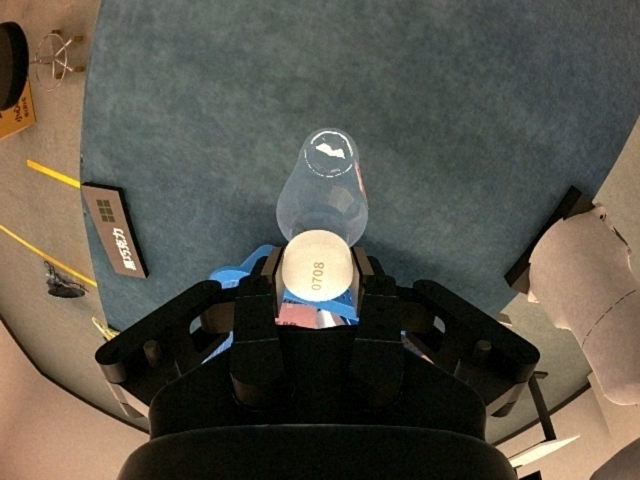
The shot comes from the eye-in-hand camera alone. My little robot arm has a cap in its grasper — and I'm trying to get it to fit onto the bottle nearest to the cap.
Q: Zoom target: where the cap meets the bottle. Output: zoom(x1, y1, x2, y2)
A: zoom(260, 180, 380, 300)
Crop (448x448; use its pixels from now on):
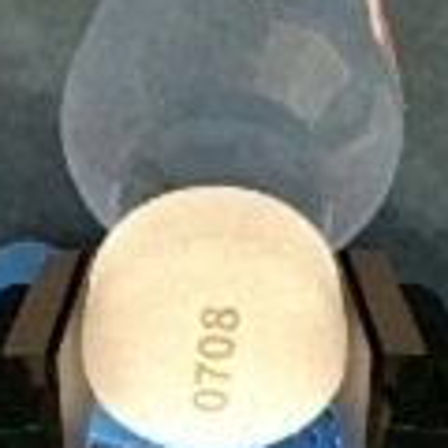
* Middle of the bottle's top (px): [216, 246]
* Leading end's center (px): [214, 289]
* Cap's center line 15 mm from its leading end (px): [214, 354]
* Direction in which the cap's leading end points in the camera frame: [-0.01, -0.53, 0.85]
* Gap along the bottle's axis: 4.2 mm
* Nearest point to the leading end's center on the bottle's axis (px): [214, 263]
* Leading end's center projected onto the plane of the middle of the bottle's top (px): [216, 272]

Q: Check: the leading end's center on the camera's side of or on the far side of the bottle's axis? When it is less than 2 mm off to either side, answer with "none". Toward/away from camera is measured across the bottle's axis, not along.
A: Far side

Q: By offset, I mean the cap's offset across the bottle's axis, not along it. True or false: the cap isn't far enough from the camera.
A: False

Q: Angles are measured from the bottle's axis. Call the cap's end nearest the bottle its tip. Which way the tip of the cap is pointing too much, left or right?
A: It points too much to the left.

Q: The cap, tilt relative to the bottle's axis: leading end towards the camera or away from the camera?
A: Away
